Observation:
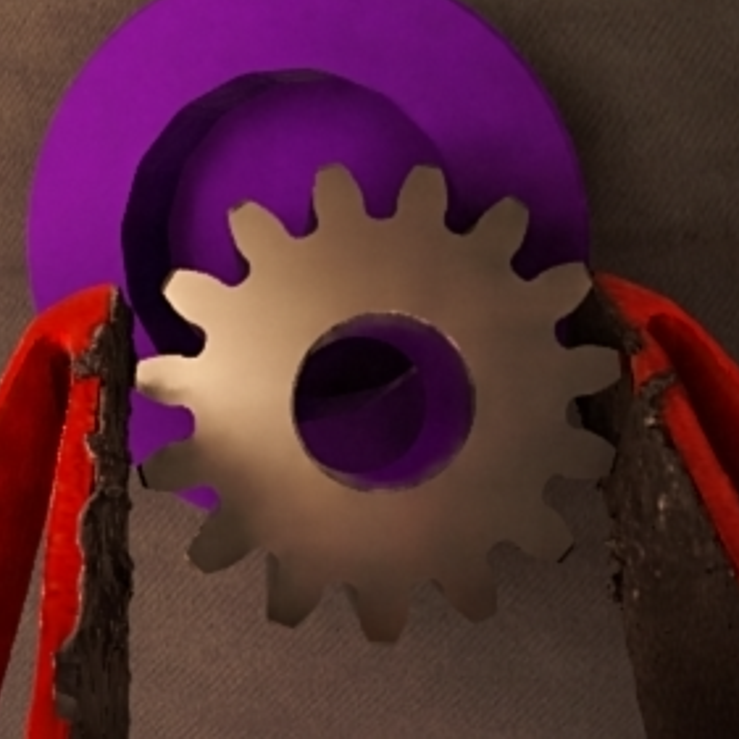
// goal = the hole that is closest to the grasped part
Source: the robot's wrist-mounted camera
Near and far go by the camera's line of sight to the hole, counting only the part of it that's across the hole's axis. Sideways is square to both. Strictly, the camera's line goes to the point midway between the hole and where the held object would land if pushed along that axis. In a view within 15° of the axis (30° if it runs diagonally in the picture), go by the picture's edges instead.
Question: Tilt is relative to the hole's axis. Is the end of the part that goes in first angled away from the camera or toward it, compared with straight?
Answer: away

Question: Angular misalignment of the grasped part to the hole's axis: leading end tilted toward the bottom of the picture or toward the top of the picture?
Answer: Down

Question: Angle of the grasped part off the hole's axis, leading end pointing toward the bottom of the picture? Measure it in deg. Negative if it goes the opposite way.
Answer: 3.0

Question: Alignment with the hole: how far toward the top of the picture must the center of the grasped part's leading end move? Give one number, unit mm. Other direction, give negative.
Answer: 19.8

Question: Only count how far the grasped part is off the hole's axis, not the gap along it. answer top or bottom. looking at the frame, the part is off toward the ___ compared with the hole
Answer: bottom

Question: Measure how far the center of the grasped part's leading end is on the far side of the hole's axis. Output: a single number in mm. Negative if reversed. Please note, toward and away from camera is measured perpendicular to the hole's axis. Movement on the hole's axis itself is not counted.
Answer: -1.3

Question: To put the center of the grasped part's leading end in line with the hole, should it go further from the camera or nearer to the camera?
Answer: Further

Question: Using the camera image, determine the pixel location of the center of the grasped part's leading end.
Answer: [357, 405]

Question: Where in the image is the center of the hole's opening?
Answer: [286, 246]

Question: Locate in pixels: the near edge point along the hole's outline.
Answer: [441, 153]

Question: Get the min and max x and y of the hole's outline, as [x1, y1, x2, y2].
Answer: [121, 68, 464, 420]

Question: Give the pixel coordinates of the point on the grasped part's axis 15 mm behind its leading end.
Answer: [371, 403]

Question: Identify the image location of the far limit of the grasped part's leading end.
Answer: [178, 494]

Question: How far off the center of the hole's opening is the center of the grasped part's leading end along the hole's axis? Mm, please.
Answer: 10.5 mm

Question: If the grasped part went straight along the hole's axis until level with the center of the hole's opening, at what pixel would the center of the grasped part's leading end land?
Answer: [376, 386]
